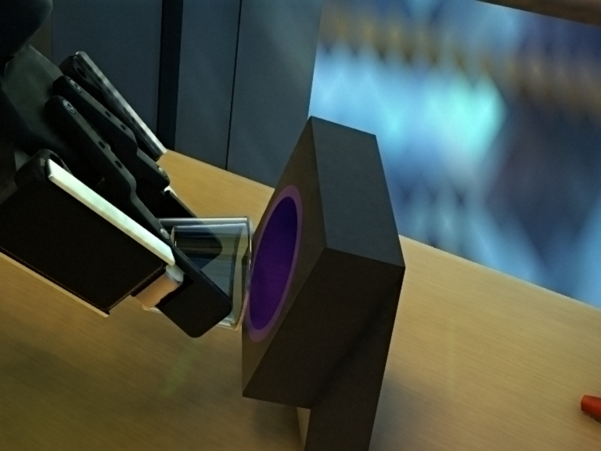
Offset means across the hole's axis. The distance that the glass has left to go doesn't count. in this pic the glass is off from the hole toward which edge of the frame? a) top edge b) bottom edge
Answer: b
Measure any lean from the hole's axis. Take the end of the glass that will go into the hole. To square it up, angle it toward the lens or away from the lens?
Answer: Away from the lens
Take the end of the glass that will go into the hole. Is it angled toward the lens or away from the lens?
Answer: Toward the lens
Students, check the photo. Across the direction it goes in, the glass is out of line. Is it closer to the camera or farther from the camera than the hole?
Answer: Farther
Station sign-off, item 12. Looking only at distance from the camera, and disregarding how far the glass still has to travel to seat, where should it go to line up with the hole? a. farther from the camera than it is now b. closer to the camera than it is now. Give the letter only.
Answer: b
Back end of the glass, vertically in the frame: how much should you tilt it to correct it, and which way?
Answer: 7°, up
